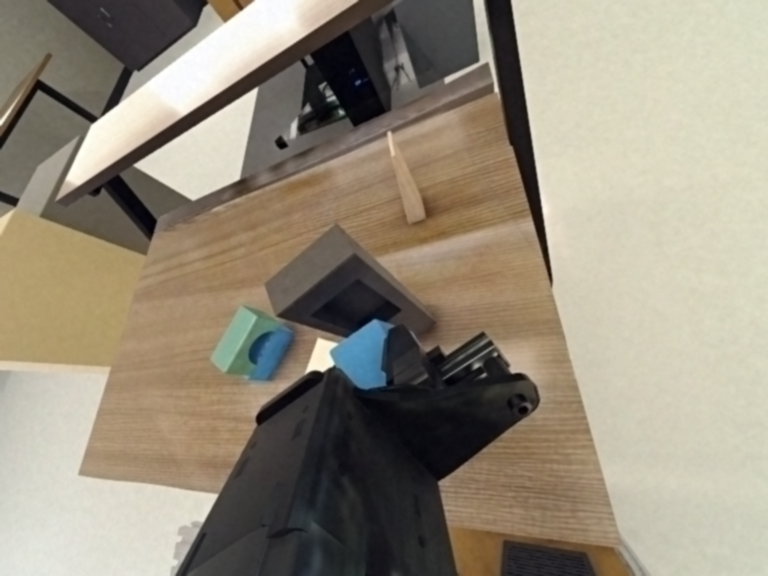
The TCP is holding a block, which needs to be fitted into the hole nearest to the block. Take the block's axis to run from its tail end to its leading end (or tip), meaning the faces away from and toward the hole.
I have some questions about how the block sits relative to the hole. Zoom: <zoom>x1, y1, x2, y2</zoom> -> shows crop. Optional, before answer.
<zoom>260, 260, 430, 430</zoom>
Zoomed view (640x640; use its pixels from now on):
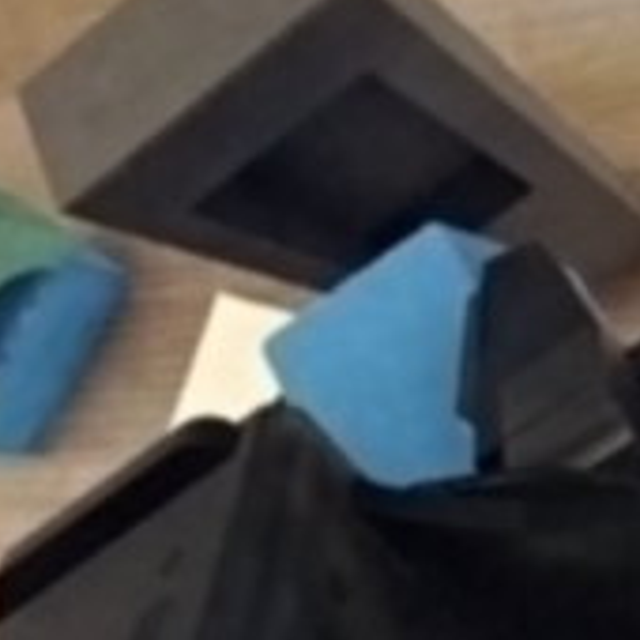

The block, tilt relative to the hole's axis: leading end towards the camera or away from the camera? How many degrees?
6° towards

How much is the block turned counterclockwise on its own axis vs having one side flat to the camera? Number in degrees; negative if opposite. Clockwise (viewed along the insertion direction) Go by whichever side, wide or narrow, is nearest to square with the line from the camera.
+18

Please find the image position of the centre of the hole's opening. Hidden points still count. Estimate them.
(387, 198)

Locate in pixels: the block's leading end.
(437, 298)

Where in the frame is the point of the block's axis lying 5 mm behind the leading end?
(453, 326)

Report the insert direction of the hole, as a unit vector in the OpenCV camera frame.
[-0.47, -0.73, 0.49]

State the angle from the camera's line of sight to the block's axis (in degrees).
75

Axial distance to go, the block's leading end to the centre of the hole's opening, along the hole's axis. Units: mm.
19.4 mm

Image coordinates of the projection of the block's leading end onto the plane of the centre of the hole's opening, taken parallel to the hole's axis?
(384, 200)

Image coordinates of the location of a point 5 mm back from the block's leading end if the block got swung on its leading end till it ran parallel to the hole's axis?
(452, 325)
